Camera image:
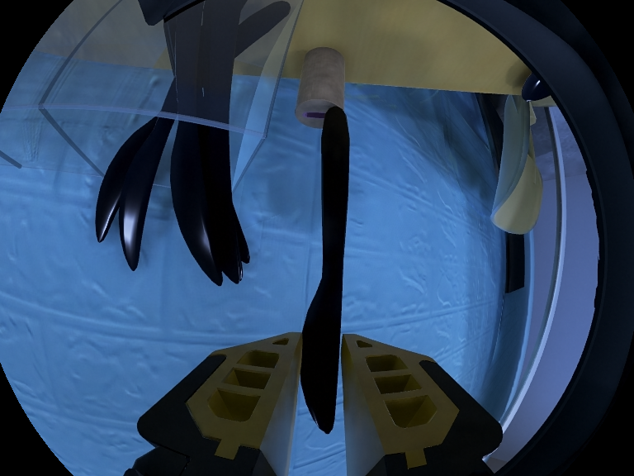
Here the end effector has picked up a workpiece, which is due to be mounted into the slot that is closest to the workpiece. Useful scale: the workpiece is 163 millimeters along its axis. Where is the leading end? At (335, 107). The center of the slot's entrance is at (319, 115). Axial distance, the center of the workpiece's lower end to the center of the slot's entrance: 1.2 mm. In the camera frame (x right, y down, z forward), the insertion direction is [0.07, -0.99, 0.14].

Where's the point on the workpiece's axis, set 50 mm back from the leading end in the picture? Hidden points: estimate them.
(332, 194)
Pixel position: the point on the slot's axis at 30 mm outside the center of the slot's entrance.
(315, 161)
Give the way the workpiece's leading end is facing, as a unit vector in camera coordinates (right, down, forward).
[0.06, -0.99, 0.16]
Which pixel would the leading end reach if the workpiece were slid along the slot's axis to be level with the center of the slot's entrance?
(336, 106)
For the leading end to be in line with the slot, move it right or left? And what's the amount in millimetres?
Left, 8.8 mm
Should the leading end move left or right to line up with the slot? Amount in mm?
Left, 8.8 mm
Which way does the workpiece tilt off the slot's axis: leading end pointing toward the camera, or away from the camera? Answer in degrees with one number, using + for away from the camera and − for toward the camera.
1.2
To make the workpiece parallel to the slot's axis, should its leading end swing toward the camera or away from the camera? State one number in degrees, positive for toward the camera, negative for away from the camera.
1.2
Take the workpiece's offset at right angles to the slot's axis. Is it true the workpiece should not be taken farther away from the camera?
No
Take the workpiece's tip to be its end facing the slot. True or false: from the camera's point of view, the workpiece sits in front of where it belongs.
True
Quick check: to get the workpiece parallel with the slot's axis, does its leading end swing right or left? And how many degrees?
Right, 0.4°
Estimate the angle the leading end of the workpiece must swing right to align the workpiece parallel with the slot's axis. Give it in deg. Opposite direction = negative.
0.4
